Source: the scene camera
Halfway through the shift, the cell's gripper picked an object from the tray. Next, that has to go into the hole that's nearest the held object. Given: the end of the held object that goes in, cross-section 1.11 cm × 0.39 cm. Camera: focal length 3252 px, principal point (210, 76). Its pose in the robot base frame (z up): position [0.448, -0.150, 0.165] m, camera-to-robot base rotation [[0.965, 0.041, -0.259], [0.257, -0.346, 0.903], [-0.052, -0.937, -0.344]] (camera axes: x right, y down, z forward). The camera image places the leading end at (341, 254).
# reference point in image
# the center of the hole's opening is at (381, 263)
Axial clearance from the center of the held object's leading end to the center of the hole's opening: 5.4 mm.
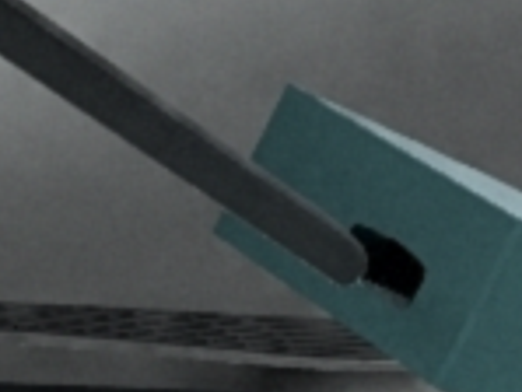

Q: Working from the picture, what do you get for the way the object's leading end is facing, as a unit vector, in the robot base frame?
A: [0.53, 0.50, -0.69]

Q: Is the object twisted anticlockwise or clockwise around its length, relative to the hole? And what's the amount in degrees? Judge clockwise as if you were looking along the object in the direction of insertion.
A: clockwise, 5°

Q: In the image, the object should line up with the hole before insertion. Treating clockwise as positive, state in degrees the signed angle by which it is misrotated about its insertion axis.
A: +5°

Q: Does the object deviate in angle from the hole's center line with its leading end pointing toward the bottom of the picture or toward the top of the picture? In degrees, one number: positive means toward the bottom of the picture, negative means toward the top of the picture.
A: 9

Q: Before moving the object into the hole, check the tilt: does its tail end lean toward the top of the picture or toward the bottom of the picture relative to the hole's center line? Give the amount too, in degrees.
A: up, 9°

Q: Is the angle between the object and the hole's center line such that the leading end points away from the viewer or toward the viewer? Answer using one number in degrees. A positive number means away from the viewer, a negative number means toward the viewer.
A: 1

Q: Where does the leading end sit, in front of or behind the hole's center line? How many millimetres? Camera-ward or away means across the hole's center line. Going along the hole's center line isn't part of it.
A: in front, 2 mm

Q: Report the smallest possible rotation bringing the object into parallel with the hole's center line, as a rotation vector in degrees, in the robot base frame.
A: [6, -7, 0]

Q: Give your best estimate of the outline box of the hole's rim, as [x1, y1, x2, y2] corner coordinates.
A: [337, 224, 424, 309]

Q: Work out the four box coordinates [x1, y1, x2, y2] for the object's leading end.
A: [304, 219, 376, 293]

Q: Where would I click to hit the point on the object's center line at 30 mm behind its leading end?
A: (77, 68)

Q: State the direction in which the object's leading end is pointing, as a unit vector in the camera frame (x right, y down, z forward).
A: [0.68, 0.49, 0.55]

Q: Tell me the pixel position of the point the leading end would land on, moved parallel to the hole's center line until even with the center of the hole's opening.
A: (390, 275)

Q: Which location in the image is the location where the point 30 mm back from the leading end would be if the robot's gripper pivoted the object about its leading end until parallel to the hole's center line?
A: (44, 124)

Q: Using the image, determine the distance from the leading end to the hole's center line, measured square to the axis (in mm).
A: 2 mm
